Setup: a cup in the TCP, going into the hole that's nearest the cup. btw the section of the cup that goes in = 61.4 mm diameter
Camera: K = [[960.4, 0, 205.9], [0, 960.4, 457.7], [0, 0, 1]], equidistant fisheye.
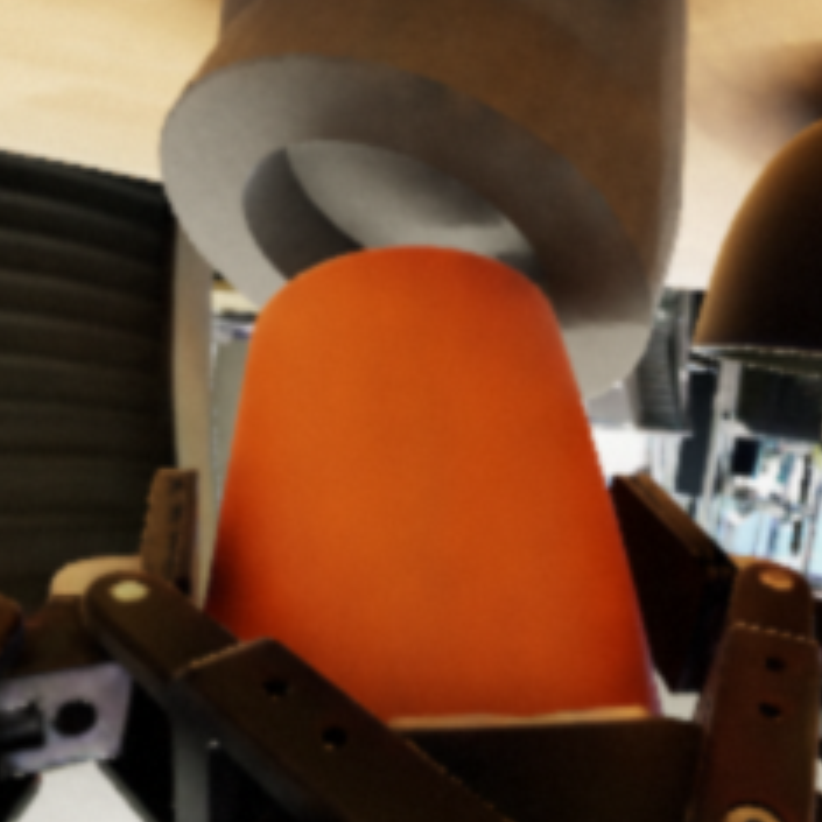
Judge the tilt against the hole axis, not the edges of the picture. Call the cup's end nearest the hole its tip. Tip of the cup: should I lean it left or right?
Right.
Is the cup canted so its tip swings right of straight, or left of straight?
Left
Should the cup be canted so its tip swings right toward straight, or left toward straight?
Right
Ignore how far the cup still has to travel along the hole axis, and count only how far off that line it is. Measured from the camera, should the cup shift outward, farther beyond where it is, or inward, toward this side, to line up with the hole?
Outward
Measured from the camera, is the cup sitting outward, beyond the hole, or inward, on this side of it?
Inward
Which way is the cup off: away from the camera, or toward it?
toward
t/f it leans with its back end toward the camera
true
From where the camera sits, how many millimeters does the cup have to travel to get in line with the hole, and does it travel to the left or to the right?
7.5 mm, to the left
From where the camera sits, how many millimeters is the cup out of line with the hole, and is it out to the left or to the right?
7.5 mm, to the right
